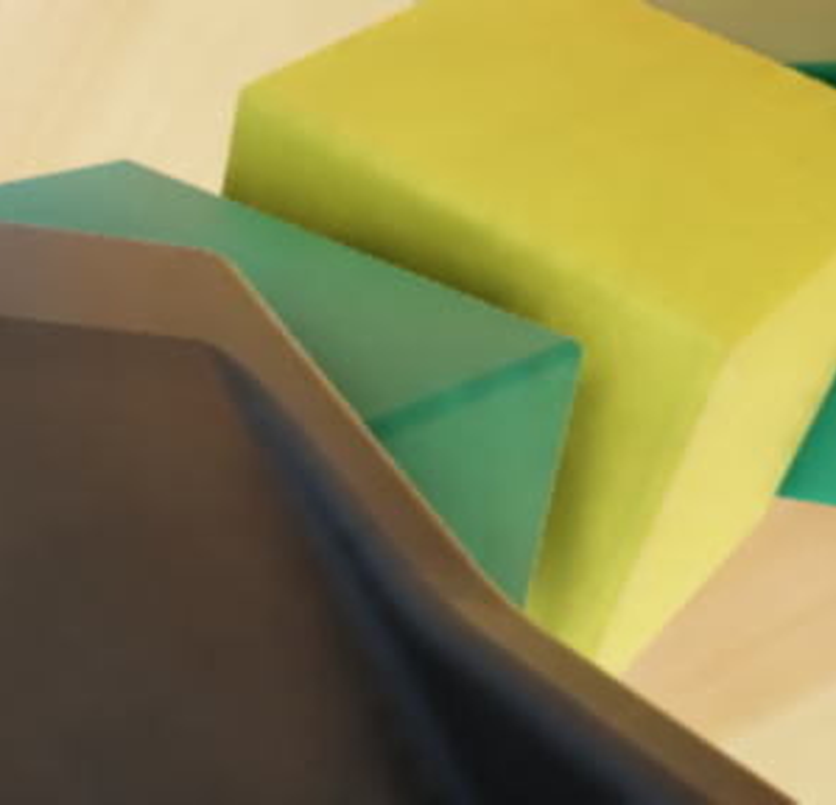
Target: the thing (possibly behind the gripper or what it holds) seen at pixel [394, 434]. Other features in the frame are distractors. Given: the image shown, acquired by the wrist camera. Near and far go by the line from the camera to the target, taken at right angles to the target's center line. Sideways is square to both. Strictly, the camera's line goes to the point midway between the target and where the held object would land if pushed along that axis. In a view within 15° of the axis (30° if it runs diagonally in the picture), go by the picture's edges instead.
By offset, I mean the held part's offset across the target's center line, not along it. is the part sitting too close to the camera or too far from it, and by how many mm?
too far from the camera, 3.2 mm

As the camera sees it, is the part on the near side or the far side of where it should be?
the far side

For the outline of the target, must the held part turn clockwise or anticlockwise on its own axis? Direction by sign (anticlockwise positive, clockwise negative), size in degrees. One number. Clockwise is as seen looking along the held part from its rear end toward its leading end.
-11.1

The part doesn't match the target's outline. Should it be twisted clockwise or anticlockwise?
clockwise
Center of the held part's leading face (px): (295, 492)
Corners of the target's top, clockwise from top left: (233, 78), (732, 345), (544, 765), (160, 495)
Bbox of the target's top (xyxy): [160, 78, 732, 765]
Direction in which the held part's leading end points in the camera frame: [0.70, -0.24, 0.67]
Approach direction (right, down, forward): [0.65, -0.42, 0.63]
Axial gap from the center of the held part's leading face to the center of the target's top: 5.3 mm
